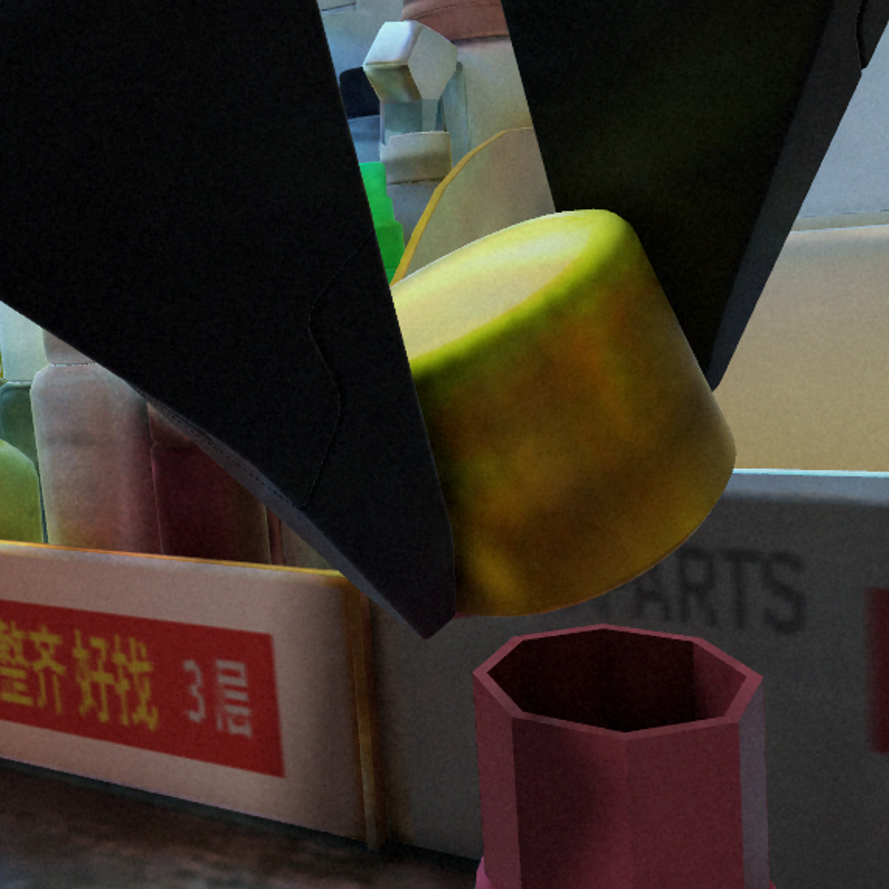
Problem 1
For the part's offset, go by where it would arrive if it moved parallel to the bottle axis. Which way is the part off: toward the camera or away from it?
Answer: Toward the camera, 2.9 mm.
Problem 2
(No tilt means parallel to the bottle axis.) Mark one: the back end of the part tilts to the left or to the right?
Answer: left
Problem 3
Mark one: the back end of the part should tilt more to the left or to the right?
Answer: right
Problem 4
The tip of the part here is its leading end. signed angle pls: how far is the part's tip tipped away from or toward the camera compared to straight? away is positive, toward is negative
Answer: +15.6°
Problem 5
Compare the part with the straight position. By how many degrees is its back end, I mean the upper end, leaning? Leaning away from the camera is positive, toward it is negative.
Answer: -15.6°
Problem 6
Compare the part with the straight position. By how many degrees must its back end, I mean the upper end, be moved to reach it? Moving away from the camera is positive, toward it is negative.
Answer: +15.6°
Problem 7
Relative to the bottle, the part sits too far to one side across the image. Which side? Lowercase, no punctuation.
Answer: left
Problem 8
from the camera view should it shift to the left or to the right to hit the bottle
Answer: to the right
